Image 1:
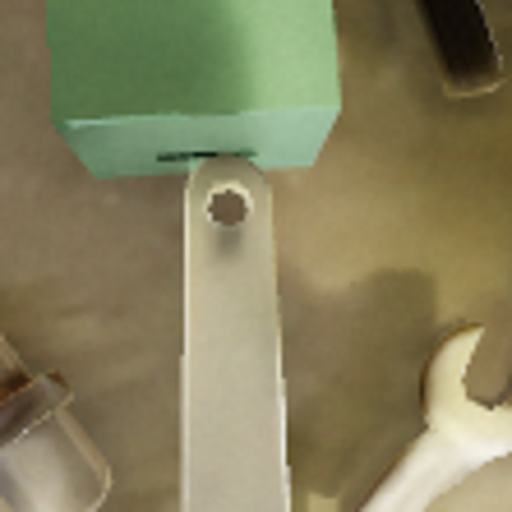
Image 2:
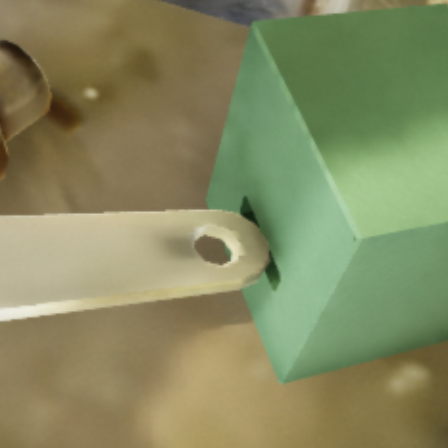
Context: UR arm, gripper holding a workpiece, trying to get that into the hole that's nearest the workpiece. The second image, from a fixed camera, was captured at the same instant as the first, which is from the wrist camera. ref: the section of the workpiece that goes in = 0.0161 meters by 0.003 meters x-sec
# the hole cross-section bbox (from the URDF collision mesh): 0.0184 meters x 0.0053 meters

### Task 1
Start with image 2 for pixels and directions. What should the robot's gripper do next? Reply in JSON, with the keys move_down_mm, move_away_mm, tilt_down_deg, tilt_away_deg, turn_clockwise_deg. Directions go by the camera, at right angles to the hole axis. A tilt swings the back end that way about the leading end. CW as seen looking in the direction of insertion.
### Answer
{"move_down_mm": -0.7, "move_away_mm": 5.6, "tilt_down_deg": 5, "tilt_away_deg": 6, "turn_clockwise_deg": -1}
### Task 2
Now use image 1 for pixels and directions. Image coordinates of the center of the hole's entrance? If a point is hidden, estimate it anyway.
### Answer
(206, 155)
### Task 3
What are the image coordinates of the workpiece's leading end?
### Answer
(226, 155)
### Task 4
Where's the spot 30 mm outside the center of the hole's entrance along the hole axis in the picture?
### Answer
(215, 317)
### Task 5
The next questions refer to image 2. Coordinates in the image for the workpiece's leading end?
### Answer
(266, 245)
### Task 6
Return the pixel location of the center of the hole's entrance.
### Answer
(259, 242)
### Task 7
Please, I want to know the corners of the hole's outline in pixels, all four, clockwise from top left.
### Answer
(245, 193), (281, 277), (274, 293), (239, 210)
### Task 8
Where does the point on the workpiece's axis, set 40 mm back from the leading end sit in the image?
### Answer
(30, 264)
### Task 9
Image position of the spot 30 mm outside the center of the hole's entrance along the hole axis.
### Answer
(93, 274)
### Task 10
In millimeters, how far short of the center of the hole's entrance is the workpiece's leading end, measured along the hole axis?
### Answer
1.1 mm
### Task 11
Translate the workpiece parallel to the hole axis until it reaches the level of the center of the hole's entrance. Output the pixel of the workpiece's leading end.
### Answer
(272, 244)
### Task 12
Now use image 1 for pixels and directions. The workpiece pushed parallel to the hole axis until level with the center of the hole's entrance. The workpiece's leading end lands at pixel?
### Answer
(226, 149)
